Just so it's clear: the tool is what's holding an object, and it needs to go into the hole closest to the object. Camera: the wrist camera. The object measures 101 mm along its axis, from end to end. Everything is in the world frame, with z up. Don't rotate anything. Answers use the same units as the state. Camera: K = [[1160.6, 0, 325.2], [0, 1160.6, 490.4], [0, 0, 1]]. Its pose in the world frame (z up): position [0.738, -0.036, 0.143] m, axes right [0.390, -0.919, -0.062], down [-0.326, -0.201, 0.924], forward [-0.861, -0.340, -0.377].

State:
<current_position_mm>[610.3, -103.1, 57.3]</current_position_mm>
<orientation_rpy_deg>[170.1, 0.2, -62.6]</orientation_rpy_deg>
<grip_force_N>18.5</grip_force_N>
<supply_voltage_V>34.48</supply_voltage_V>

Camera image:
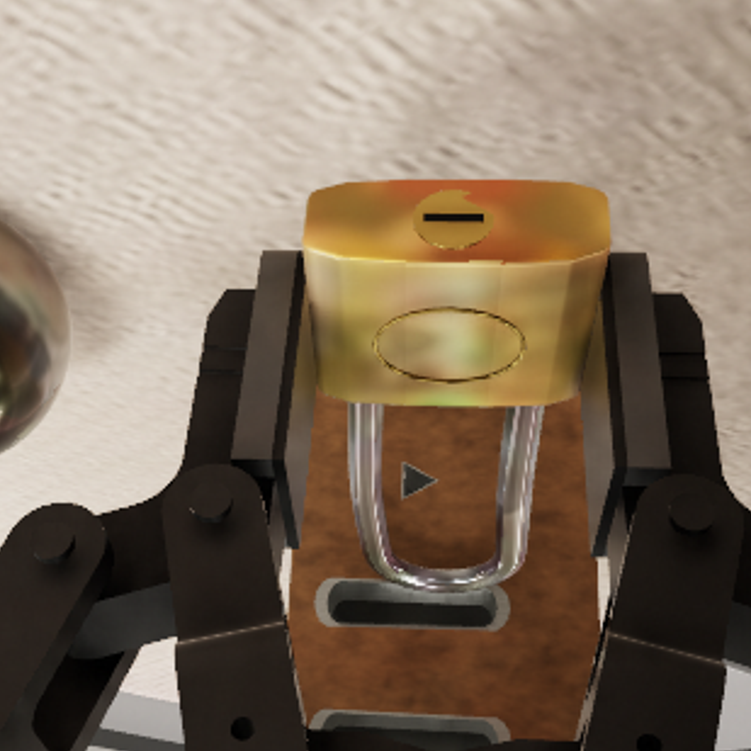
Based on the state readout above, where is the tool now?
[610.3, -103.1, 57.3]
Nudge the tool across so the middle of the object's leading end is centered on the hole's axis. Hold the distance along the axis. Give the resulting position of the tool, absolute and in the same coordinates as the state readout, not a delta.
[607.3, -97.4, 57.1]
